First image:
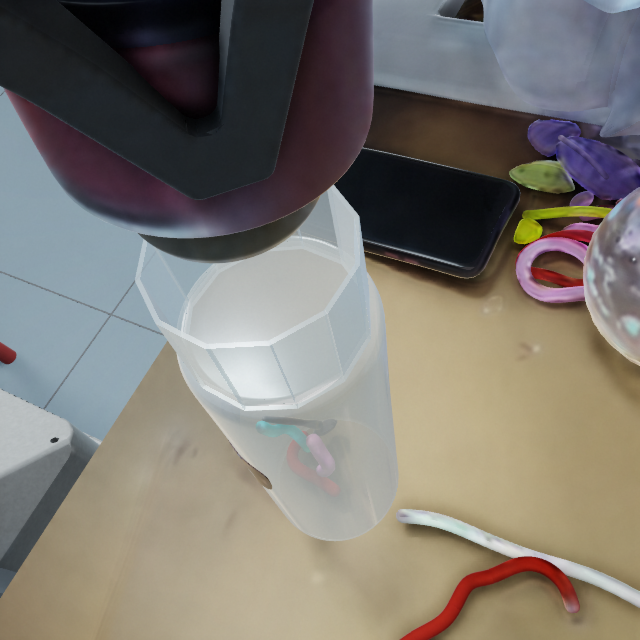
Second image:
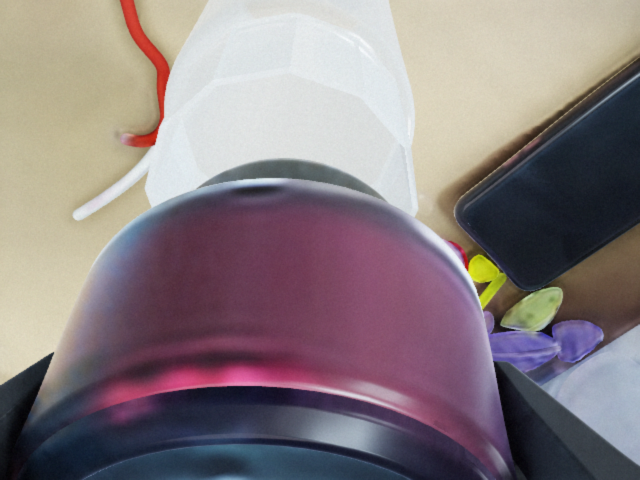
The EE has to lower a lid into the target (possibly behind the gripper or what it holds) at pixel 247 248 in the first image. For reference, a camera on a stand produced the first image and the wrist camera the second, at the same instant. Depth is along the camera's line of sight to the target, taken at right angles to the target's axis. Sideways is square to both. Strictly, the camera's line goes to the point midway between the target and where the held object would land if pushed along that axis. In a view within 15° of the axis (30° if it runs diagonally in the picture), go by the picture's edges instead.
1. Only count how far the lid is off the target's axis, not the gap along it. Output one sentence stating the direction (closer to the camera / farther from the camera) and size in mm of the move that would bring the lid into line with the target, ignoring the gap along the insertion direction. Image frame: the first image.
Move it 2.9 mm closer to the camera.

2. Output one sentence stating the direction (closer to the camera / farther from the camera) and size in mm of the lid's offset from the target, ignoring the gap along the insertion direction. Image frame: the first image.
The lid is 2.9 mm farther from the camera.

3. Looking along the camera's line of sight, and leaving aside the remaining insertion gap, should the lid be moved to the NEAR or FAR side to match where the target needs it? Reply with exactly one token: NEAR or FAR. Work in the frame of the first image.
NEAR

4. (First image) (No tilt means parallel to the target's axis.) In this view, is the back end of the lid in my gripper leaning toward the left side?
No

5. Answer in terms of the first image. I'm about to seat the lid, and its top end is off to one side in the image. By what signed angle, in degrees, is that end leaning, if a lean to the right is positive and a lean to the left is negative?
5°

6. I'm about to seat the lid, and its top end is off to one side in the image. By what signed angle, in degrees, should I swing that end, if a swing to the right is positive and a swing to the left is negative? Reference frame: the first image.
-5°
